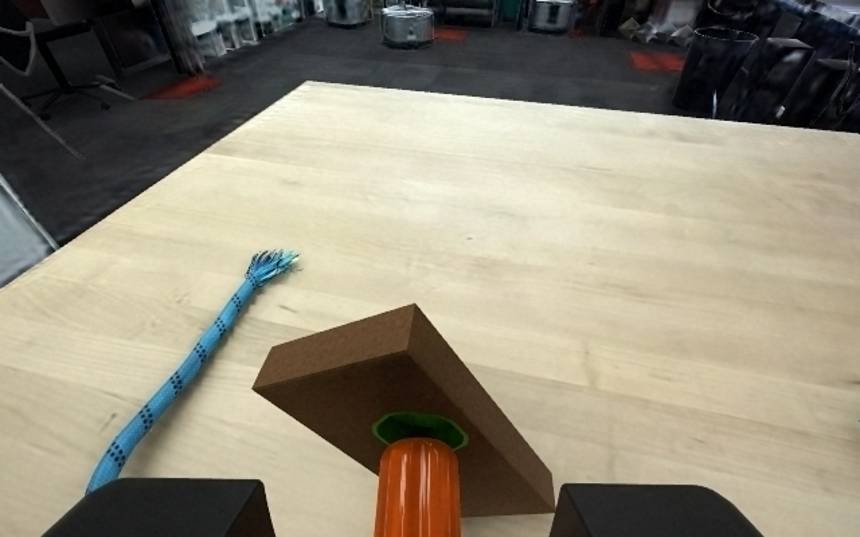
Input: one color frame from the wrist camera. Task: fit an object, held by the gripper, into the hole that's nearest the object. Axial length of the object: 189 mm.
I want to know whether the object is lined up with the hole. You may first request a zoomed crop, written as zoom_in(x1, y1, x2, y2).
zoom_in(340, 387, 490, 537)
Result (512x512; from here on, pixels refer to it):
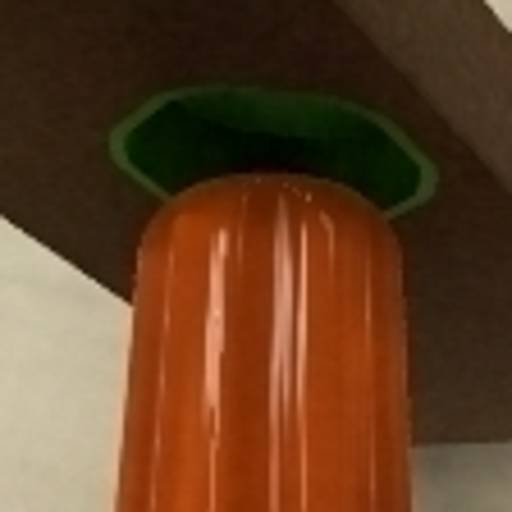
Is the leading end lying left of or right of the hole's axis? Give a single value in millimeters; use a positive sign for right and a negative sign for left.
0.5
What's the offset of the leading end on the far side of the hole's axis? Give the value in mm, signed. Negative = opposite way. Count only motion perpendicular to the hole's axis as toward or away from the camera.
3.6
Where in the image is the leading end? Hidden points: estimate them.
(271, 207)
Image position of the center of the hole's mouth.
(271, 165)
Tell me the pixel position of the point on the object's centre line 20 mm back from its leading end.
(266, 404)
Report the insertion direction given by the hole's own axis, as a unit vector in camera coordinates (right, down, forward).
[0.10, -0.67, 0.73]
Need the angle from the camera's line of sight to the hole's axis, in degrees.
66°
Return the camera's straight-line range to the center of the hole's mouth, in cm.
16.5 cm
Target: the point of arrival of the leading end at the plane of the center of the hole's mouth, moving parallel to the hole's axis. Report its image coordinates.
(274, 179)
